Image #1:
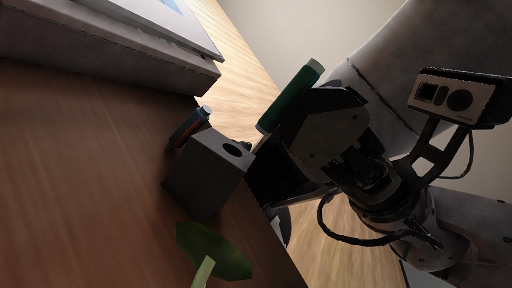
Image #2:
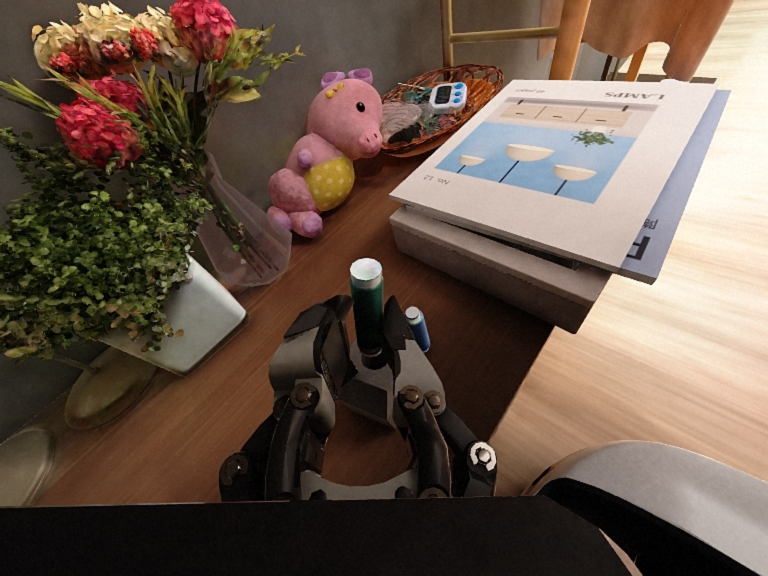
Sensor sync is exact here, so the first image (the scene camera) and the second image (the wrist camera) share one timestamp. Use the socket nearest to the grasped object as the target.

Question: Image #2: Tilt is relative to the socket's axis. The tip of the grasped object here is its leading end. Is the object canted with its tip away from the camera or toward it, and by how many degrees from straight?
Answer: Tip away from the camera, 8°

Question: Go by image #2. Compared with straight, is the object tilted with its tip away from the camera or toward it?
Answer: It's tilted with its tip away from the camera.

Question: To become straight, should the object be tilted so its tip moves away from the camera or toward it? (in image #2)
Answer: It should be tilted so its tip moves toward the camera.

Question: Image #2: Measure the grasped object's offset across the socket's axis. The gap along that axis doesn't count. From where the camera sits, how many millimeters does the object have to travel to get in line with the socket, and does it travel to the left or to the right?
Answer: 2 mm, to the right

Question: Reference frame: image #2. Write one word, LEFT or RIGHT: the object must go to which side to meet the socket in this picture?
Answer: RIGHT

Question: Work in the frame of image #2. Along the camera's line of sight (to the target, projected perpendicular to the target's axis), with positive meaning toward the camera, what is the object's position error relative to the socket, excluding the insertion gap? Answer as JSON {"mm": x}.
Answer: {"mm": 13}

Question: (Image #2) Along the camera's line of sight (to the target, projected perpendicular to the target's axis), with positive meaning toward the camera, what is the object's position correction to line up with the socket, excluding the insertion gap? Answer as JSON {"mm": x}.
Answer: {"mm": -13}

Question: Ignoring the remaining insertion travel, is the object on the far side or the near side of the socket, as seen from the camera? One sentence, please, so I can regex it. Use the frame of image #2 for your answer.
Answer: It is on the near side.
